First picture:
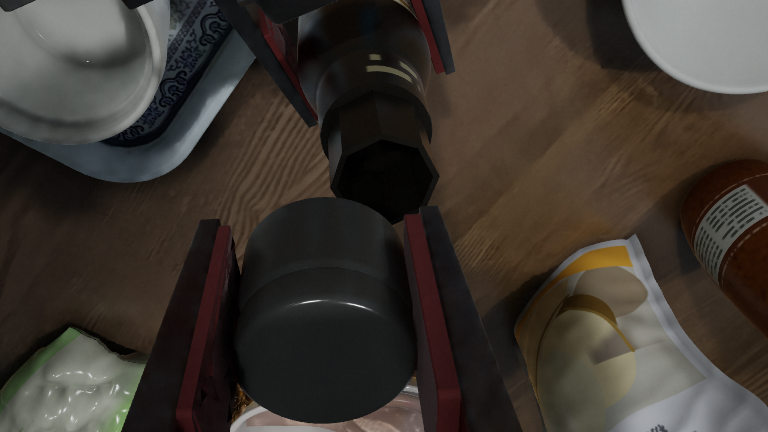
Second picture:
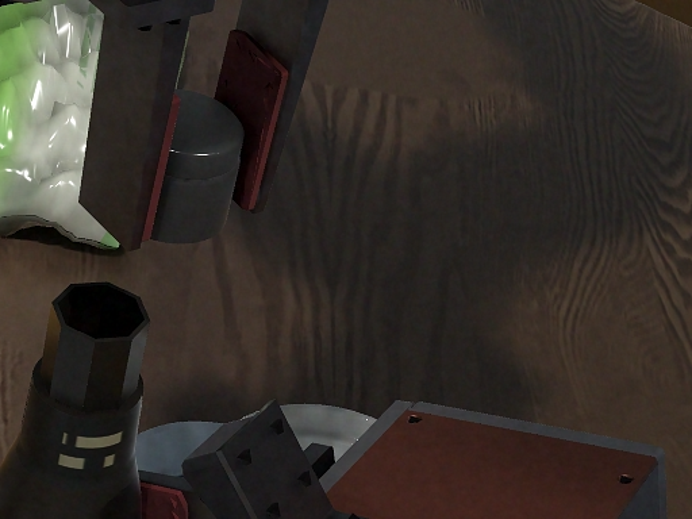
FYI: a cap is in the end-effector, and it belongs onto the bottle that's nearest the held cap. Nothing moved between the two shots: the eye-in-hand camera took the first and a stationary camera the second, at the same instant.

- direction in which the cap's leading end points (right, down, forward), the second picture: [-0.22, 0.79, 0.57]

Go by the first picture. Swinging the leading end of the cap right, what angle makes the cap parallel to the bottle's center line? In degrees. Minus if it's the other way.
-0.7

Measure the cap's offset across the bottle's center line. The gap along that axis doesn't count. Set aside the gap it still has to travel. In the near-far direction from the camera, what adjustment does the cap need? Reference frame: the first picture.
Move it farther from the camera.
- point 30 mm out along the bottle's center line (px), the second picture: (117, 218)
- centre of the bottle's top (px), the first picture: (385, 182)
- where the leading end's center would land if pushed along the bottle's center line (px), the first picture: (322, 182)
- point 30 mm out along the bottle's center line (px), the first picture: (399, 262)
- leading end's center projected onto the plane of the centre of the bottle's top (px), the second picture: (148, 298)
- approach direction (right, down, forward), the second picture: [-0.21, 0.79, 0.58]
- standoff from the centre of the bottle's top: 30 mm
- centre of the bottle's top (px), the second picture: (101, 311)
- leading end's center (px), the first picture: (325, 264)
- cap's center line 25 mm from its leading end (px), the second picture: (184, 125)
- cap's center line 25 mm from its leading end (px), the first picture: (325, 360)
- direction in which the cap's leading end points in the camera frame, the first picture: [-0.08, -0.57, 0.82]
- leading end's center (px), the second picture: (166, 206)

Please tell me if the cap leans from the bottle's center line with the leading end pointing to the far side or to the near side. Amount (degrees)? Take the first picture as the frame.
far side, 0.2°
